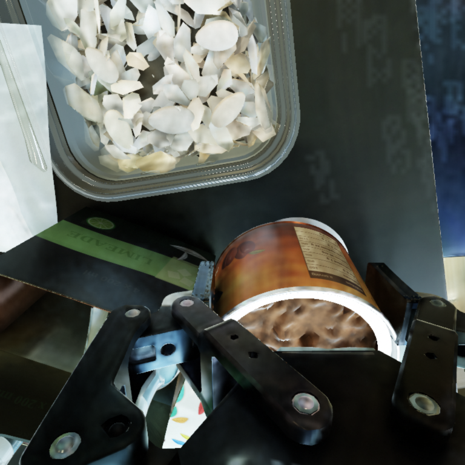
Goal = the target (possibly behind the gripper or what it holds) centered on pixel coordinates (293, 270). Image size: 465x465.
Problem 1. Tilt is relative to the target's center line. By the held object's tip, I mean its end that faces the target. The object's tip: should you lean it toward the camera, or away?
away

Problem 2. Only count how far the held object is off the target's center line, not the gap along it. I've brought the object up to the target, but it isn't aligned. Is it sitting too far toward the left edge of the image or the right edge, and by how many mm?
The left edge, 9.2 mm

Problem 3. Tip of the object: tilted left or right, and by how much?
Right by 3°

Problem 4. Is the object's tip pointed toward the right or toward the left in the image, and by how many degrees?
Toward the right, 3°

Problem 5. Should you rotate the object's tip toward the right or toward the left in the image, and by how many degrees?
Toward the left, 3°
